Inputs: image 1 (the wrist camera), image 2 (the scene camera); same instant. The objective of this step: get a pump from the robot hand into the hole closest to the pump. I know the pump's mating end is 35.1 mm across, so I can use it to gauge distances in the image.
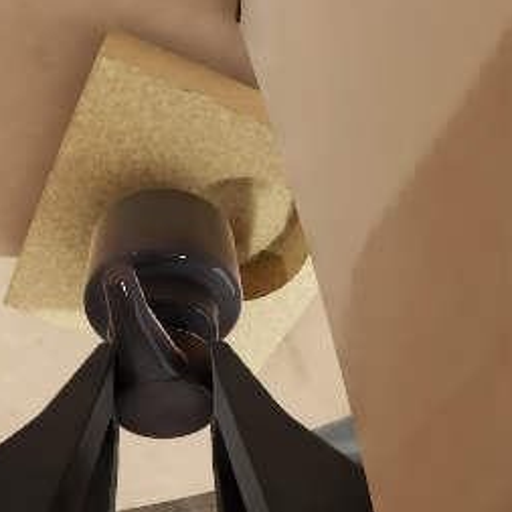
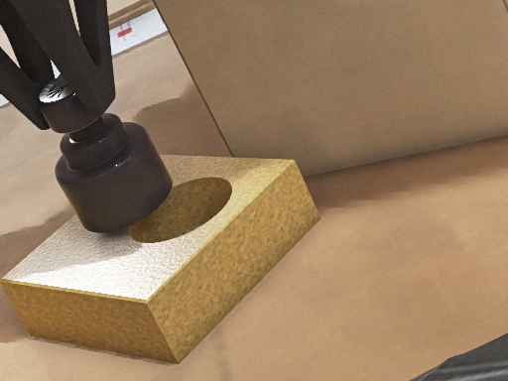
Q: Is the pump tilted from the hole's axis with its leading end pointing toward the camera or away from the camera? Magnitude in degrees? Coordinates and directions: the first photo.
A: 4.3° toward
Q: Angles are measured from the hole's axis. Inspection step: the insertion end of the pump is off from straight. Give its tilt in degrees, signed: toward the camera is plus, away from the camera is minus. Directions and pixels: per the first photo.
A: 4.3°
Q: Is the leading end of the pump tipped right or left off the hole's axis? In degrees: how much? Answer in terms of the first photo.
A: 0.6° left
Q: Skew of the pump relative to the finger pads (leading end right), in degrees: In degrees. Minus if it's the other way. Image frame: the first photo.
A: 0.0
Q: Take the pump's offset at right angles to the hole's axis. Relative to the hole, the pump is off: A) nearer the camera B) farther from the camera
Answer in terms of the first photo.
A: A
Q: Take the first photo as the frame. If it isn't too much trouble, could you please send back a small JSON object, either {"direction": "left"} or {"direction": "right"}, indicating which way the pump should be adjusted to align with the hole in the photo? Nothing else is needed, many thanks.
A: {"direction": "right"}
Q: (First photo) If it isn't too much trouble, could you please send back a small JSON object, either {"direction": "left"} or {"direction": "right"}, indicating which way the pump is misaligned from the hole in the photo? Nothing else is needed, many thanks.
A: {"direction": "left"}
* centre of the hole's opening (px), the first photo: (238, 243)
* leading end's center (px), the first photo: (162, 248)
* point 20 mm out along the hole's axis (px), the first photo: (246, 291)
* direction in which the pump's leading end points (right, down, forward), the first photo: [-0.02, -0.49, 0.87]
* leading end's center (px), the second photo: (126, 200)
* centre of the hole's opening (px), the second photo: (180, 209)
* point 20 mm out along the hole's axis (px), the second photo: (156, 161)
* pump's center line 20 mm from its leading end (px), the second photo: (101, 155)
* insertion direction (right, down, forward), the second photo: [0.38, 0.82, 0.43]
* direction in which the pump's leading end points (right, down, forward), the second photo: [0.38, 0.78, 0.49]
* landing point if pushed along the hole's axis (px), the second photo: (134, 215)
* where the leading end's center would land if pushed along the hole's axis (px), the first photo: (163, 234)
